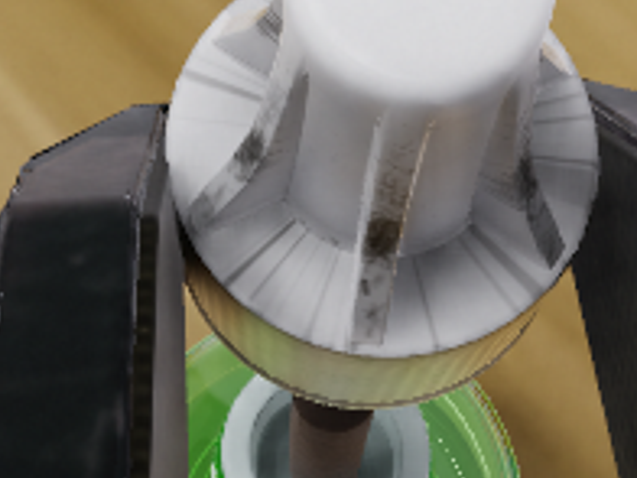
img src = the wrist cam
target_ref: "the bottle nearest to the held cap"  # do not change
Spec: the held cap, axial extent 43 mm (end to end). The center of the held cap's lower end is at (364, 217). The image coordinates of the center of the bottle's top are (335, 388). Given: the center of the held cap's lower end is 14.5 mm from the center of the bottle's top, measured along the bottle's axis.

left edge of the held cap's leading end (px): (177, 187)
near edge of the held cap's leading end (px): (335, 407)
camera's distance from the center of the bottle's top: 12.2 cm
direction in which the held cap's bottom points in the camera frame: [0.01, 0.36, 0.93]
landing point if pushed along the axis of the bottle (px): (355, 278)
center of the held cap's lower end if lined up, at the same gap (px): (342, 339)

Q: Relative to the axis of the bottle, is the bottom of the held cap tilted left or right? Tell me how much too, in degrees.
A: left, 1.2°

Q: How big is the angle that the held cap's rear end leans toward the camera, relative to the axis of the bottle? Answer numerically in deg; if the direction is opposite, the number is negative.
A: 4.0

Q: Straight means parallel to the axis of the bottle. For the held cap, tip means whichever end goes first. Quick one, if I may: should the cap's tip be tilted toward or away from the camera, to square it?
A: Toward

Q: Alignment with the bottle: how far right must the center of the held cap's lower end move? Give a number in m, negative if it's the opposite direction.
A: 0.000

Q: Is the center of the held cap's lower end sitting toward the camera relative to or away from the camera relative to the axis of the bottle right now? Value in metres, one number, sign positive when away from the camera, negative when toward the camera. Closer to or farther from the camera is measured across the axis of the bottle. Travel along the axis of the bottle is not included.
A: 0.009
